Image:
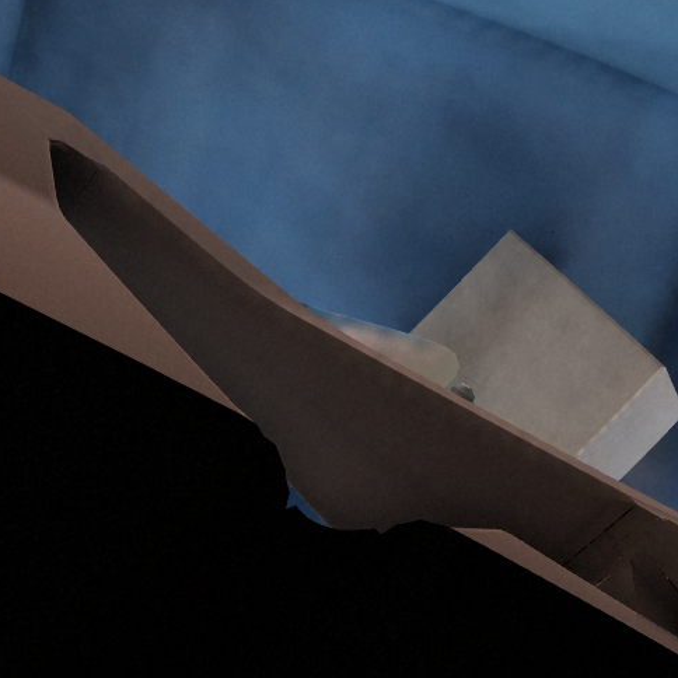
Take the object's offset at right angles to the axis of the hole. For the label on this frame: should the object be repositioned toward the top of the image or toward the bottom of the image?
Bottom
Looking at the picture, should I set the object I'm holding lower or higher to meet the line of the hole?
lower
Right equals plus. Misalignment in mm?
4 mm
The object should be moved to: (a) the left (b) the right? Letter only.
a
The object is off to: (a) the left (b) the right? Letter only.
b
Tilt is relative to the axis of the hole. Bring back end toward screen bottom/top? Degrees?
Toward screen top, 9°
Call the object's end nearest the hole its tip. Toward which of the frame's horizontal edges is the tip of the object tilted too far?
Toward the top edge
